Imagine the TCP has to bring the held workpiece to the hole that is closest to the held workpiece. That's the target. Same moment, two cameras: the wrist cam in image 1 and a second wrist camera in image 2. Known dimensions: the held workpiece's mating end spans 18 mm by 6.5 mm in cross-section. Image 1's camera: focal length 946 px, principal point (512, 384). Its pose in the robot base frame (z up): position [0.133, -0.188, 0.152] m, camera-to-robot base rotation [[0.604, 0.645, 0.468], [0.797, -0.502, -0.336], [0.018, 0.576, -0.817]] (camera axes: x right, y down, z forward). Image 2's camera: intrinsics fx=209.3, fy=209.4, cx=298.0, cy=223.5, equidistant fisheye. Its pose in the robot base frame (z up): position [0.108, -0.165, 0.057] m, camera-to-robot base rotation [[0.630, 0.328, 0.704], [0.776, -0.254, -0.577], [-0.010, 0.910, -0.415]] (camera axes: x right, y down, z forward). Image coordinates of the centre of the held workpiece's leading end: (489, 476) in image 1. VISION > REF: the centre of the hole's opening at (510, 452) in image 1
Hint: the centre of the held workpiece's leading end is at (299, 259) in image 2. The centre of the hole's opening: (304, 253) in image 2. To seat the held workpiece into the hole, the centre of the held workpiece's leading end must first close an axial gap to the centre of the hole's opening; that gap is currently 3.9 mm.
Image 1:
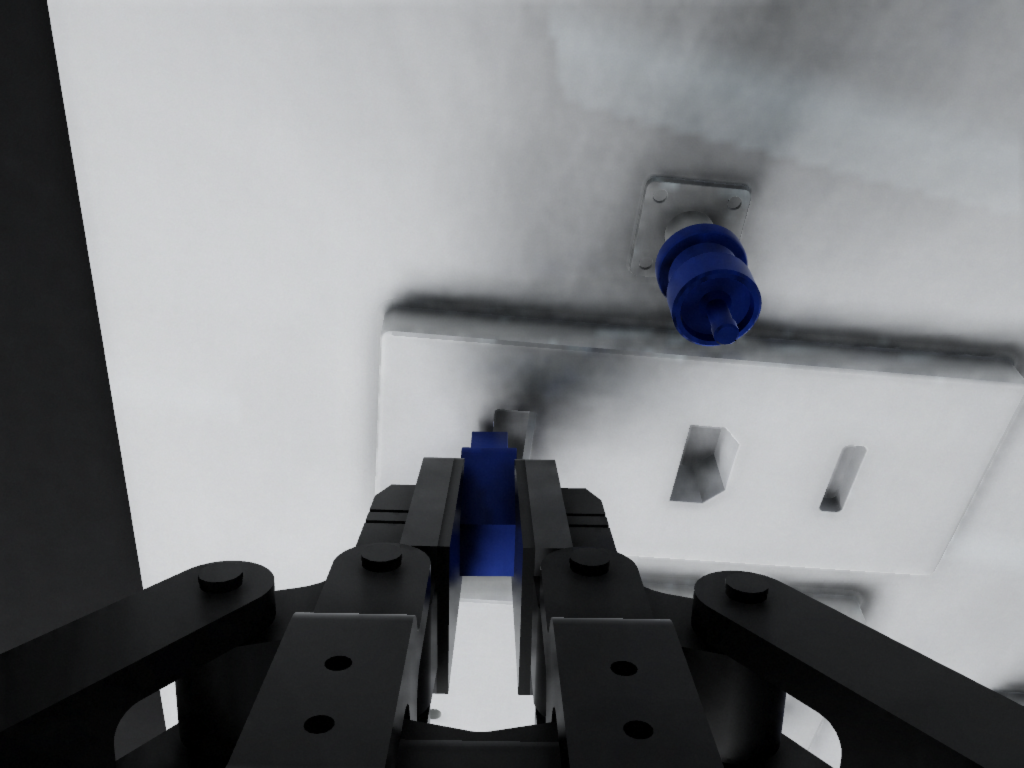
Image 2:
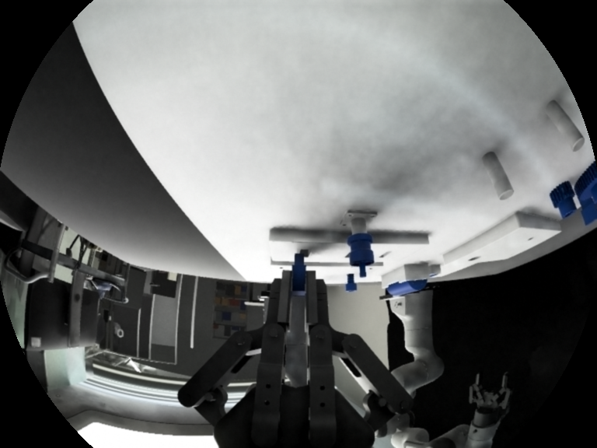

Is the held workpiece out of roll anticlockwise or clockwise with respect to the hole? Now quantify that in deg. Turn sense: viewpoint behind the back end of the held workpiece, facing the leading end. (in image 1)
Anticlockwise, 5°
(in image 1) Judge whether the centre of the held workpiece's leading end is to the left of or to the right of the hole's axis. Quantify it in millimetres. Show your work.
Leading end at (489, 476), hole at (510, 452)
Gap along the axis ≈ 3.9 mm
Pushed straight in, it lands at (489, 462)
Its miss has a component of 20.8 px to the left
Scale that way ≈ 5.34 px/mm
Offset = 20.8 / 5.34 = 3.9 mm
Final answer: Left, 3.9 mm
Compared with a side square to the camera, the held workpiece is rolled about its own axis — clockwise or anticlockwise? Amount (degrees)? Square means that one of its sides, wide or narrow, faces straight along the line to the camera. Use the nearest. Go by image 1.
Anticlockwise, 1°
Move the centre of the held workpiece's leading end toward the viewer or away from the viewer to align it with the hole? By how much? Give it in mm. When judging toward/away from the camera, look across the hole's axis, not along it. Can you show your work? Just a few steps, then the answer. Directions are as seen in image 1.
Image 1: leading end at (489, 476), hole at (510, 452)
Image 2: leading end at (299, 259), hole at (304, 253)
Let g be the gap along the axis, d the offset away from image 1's camera, and s the offset to the right in image 1
s ≈ -3.9 mm
In image 1 it looks 4.2 mm out along the axis: 0.63 g + 0.77 d + 0.01 s = 4.2
In image 2 it looks 4.4 mm out along the axis: 0.96 g + 0.28 d = 4.4
Solving: g = 3.9 mm, d = 2.3 mm
Final answer: Toward, 2.3 mm
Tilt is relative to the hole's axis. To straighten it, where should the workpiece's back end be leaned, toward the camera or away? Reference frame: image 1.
It should be leaned away from the camera.
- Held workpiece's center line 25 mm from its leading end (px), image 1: (487, 547)
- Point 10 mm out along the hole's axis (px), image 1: (511, 488)
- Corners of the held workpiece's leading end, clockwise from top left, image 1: (471, 431), (507, 431), (506, 519), (471, 518)
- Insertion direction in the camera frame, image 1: [-0.02, -0.58, 0.82]
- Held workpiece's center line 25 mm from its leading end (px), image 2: (298, 292)
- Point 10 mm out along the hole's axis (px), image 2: (304, 267)
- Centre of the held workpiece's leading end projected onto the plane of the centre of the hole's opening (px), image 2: (299, 254)
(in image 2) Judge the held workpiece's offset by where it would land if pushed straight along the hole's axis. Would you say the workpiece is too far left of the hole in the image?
Yes
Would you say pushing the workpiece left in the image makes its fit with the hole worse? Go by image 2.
Yes
